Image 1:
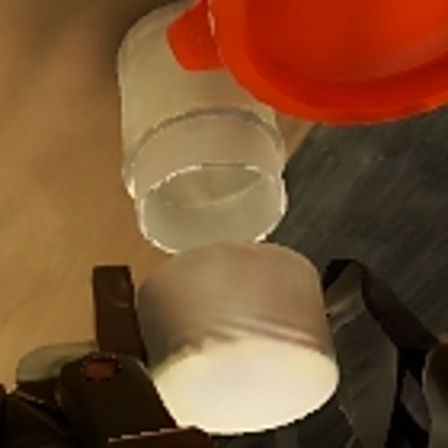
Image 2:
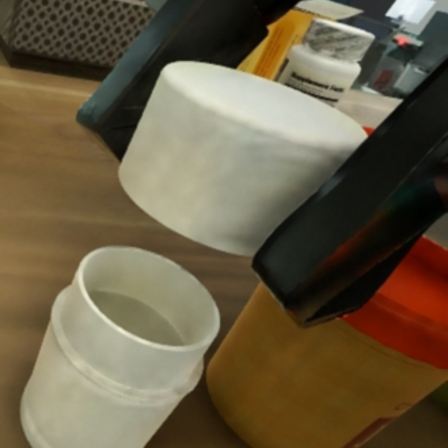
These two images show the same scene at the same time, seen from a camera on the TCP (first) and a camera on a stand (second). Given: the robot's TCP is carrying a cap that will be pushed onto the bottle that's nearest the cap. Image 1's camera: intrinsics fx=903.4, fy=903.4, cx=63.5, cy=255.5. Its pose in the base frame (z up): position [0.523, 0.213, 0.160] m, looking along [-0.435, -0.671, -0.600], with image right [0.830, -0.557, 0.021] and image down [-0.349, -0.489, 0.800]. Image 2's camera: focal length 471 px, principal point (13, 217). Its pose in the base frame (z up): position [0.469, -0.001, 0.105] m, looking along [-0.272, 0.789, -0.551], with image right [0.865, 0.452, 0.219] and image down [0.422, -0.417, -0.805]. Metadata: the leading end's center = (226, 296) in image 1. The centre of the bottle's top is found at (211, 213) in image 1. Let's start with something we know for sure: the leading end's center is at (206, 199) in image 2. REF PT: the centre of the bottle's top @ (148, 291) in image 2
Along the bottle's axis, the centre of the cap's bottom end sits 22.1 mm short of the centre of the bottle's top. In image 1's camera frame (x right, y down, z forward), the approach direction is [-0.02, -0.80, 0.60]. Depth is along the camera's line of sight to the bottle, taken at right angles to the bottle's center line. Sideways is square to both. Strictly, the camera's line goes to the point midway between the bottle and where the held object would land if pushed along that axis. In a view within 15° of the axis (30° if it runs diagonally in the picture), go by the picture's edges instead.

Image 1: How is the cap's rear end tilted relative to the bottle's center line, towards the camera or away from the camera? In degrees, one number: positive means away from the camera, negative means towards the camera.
0

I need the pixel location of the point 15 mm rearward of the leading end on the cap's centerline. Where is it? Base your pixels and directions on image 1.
(238, 368)

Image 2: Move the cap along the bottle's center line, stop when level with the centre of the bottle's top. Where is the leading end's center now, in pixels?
(158, 287)

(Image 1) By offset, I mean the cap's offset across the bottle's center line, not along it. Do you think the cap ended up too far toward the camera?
Yes

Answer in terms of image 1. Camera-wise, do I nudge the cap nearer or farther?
farther

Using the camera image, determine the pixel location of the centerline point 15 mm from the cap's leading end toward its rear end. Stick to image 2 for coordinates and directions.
(247, 123)

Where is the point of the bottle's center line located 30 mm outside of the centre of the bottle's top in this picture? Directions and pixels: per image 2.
(216, 163)

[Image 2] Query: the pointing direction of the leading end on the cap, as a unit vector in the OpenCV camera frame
[-0.22, 0.80, 0.55]

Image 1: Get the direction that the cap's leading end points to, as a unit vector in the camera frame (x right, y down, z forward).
[-0.02, -0.80, 0.60]

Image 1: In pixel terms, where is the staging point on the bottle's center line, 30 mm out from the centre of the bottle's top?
(231, 342)

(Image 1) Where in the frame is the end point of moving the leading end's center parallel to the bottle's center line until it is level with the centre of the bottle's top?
(212, 202)

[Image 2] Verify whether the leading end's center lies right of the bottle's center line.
Yes

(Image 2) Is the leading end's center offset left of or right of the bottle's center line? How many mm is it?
1 mm right
